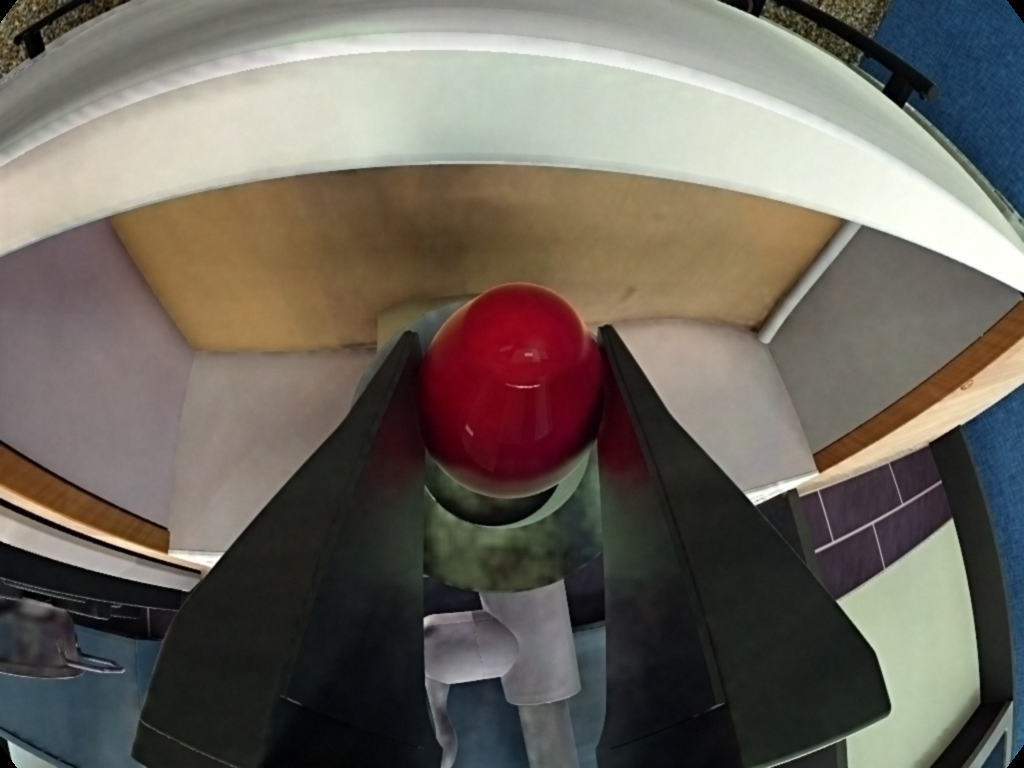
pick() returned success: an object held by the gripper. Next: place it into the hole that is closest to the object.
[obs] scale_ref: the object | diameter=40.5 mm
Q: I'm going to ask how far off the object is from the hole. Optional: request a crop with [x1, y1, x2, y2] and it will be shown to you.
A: [360, 220, 730, 590]
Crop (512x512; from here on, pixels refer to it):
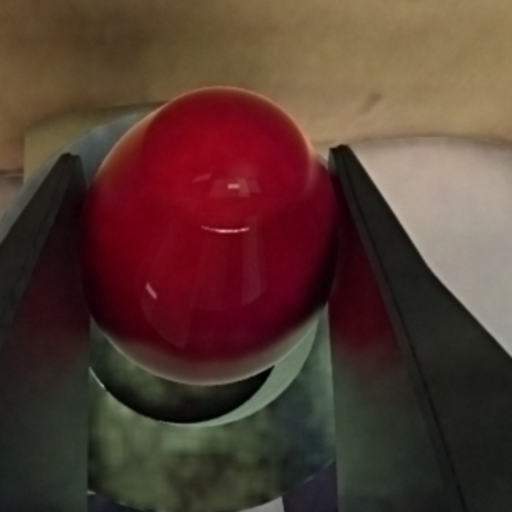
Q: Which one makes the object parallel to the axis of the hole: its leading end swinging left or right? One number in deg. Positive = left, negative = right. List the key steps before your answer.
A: Leading end at [203, 268]
30 mm back along its center line: [220, 185]
If it were straight, that would be at [233, 209]
The difference has a component of 12.7 px left
At about 8.2 px/mm, that's 12.7 / 8.2 = 1.5 mm
Its rear end leans asin(1.5 / 30) = 3° that way, so its leading end points right
So: 3
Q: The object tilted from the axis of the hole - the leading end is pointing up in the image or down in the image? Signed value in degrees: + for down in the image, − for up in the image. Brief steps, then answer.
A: Leading end at [203, 268]
30 mm back along its center line: [220, 185]
If it were straight, that would be at [233, 209]
The difference has a component of 23.6 px up in the image
At about 7.77 px/mm, that's 23.6 / 7.77 = 3.0 mm
Its rear end leans asin(3.0 / 30) = 6° that way, so its leading end points down in the image
So: 6
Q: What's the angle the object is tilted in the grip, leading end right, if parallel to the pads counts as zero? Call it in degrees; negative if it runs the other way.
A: -7
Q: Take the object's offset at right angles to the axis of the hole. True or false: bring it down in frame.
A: True
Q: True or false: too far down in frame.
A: False
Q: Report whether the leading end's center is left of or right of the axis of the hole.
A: right
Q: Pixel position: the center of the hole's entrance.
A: [196, 298]
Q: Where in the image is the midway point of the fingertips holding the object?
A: [207, 180]
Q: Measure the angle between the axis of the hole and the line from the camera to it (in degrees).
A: 12°
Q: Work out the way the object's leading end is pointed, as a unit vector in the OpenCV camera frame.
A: [-0.08, 0.40, 0.91]
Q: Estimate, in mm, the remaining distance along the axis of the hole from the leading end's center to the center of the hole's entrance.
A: Unclear from nearly end-on: roughly 0 to 10 mm. A look from the side would help.
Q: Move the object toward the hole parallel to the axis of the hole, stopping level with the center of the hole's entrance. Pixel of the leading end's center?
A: [200, 274]
